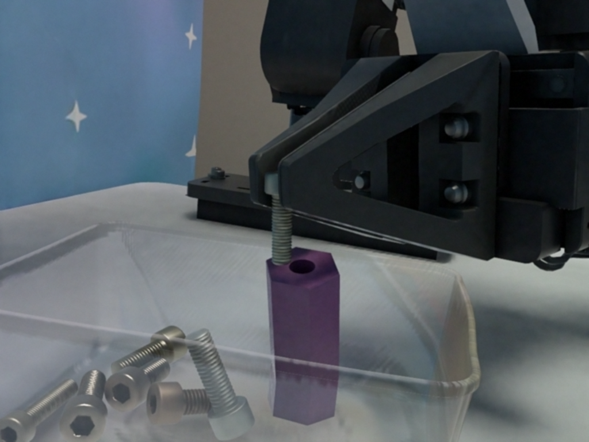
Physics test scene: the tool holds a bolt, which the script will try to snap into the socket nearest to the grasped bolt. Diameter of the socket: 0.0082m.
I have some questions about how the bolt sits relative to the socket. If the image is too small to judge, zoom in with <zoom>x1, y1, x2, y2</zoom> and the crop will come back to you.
<zoom>210, 190, 360, 340</zoom>
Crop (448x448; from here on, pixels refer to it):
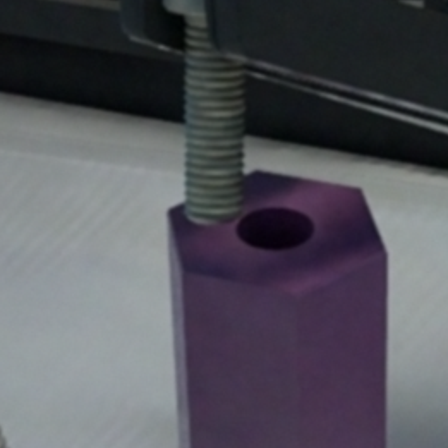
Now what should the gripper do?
Tilt the bolt's rear end 2° to the left and 19° nearer to the camera, pivoting on its leading end. Shift the bolt 6.2 mm to the right and 6.4 mm further from the camera. Then guide it straight in.
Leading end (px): (213, 219)
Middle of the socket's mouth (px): (275, 228)
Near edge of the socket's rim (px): (276, 250)
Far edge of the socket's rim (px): (273, 207)
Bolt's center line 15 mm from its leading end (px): (215, 70)
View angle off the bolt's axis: 76°
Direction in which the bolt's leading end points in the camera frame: [-0.01, 0.99, 0.17]
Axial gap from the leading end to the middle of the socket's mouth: 5.4 mm
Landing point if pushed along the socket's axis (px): (215, 264)
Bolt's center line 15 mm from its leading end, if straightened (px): (208, 86)
